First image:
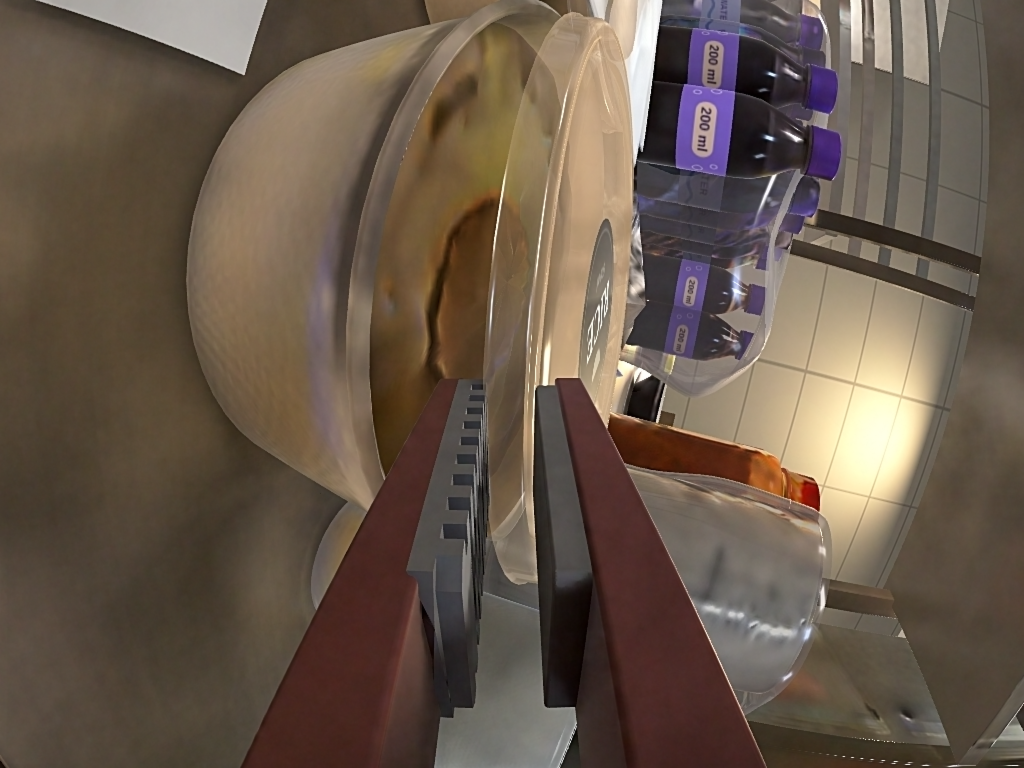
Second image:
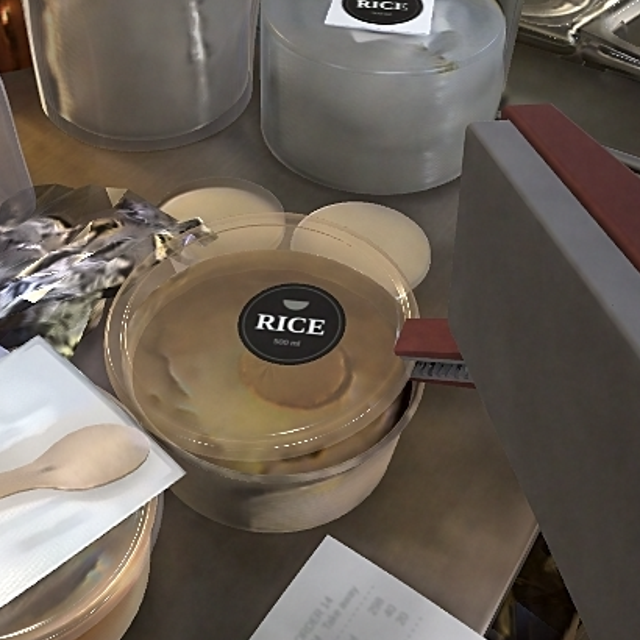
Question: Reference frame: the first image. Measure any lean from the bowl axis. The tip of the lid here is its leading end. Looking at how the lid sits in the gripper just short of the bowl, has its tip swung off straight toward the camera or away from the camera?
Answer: Its tip has swung 4° toward the camera.
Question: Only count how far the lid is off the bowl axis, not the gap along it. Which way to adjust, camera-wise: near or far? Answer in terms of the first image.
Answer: Near.
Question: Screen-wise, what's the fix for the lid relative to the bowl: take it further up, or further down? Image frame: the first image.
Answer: Take it further up on the screen.
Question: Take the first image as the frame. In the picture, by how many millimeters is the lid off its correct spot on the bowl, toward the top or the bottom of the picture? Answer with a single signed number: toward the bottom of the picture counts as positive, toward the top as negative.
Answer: +1.6 mm
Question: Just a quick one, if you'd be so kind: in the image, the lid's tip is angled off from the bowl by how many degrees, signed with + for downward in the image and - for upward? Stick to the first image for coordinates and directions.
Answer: +5°
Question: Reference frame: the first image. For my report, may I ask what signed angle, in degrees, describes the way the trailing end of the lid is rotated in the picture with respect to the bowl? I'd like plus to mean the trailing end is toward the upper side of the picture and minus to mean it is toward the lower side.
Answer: +5°
